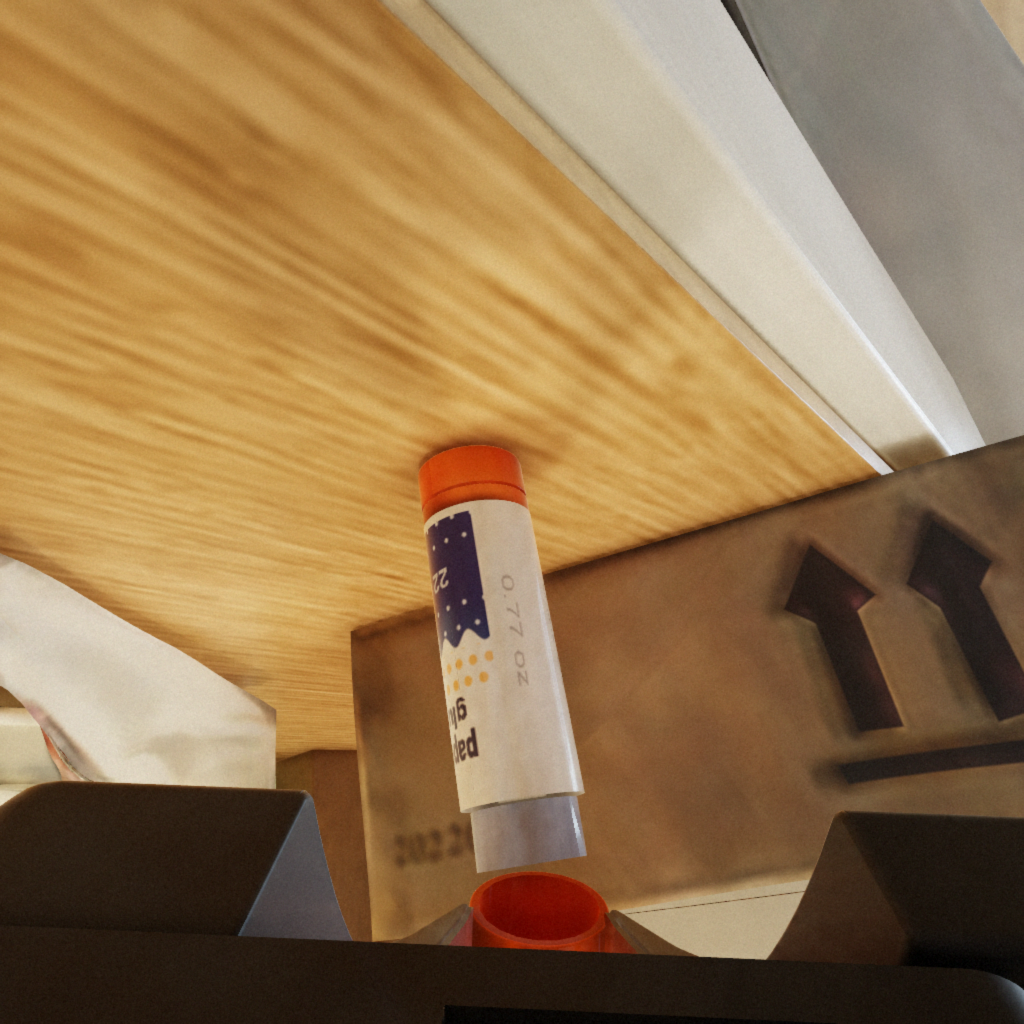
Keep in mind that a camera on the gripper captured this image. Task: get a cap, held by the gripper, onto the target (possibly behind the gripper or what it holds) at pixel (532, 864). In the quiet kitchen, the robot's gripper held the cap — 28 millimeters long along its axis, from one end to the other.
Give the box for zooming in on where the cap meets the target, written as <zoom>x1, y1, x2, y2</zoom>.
<zoom>440, 780, 670, 1010</zoom>
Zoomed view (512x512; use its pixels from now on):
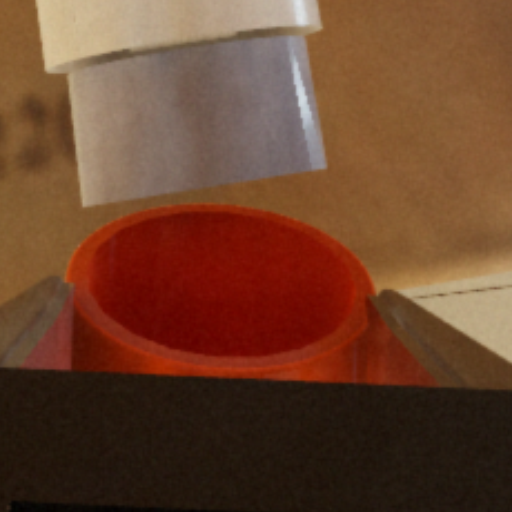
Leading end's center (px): (221, 278)
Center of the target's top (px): (205, 187)
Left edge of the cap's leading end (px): (65, 274)
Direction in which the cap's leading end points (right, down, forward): [0.05, -1.00, -0.02]
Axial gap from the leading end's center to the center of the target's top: 7.3 mm
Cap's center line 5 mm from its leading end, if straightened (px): (230, 344)
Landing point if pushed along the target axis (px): (207, 187)
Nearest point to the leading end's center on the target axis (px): (218, 279)

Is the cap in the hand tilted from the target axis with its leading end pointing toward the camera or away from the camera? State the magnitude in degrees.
Toward, 27 deg

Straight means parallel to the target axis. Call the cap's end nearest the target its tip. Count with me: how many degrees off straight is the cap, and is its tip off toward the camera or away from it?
27 degrees, toward the camera.

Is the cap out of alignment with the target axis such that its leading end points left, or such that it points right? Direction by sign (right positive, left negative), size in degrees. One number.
11

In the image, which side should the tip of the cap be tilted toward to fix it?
Left
